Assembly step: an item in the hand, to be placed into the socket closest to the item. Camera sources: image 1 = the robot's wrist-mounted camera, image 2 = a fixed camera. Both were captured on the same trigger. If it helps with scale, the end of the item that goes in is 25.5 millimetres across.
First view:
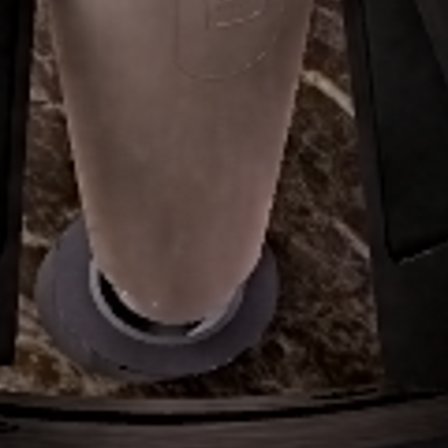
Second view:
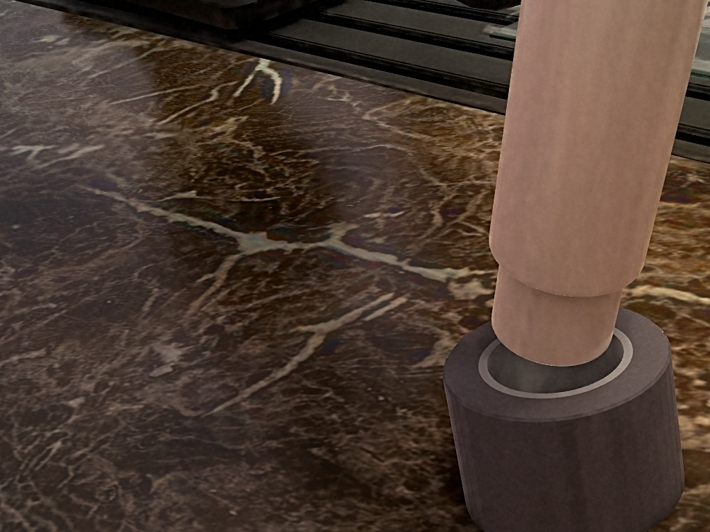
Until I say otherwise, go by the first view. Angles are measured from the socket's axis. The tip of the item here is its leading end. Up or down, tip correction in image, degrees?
Up 12°

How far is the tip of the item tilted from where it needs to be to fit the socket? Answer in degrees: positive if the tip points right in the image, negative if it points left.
+12°

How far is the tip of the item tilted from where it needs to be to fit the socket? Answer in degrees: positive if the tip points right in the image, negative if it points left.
+12°
